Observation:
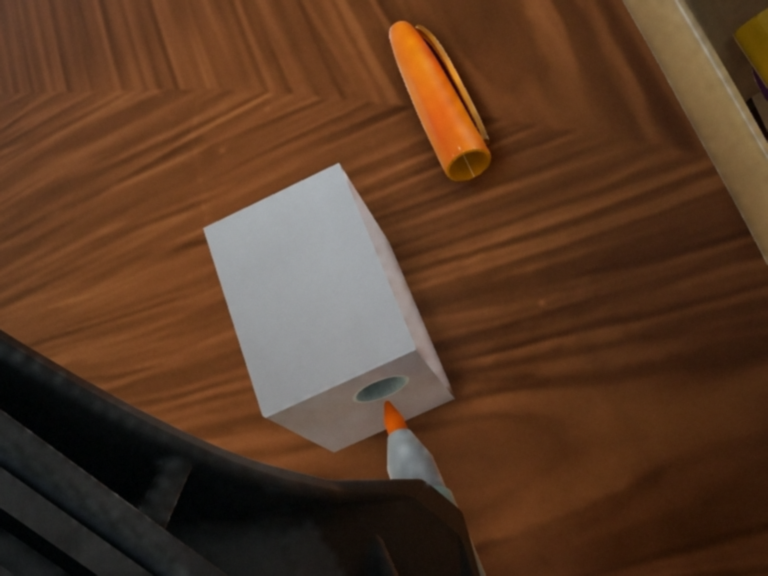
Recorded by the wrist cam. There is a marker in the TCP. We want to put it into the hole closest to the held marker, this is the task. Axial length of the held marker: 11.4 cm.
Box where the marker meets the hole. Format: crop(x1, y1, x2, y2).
crop(300, 340, 450, 490)
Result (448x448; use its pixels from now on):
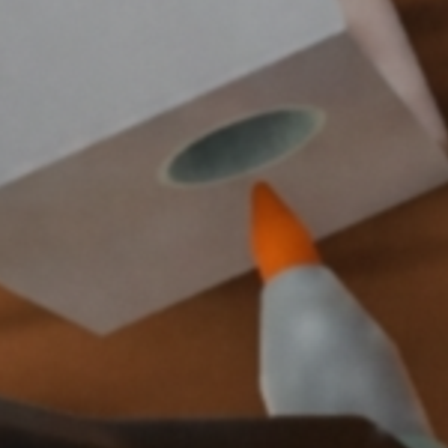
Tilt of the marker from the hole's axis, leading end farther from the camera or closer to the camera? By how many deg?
Farther, 14 degrees
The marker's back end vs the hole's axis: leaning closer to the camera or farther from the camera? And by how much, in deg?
Closer, 14 degrees
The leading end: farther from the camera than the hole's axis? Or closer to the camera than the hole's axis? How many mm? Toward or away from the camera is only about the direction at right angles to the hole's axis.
Farther, 1.5 mm
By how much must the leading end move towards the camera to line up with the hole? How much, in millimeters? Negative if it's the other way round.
1.5
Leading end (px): [257, 181]
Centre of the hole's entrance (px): [242, 147]
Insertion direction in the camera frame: [-0.35, -0.84, 0.41]
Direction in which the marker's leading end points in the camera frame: [-0.30, -0.72, 0.62]
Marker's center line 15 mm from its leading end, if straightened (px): [330, 368]
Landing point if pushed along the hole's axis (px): [246, 152]
